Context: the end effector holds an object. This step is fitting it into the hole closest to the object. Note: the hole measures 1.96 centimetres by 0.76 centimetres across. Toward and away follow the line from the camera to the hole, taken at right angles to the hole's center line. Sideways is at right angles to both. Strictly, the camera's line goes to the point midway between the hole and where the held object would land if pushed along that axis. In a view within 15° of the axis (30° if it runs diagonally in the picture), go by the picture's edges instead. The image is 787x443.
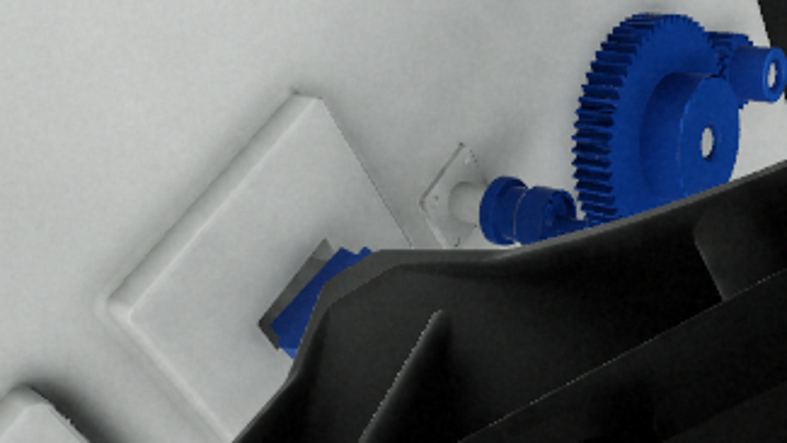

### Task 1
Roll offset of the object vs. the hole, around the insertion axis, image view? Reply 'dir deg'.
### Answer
ccw 3

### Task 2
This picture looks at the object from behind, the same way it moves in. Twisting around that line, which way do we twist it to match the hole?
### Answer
Clockwise.

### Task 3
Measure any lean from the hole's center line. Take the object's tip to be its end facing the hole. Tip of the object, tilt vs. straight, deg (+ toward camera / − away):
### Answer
-20°

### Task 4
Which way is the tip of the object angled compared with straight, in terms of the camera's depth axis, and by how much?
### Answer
Away from the camera, 20°

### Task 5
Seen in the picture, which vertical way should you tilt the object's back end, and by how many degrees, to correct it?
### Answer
Up, 6°
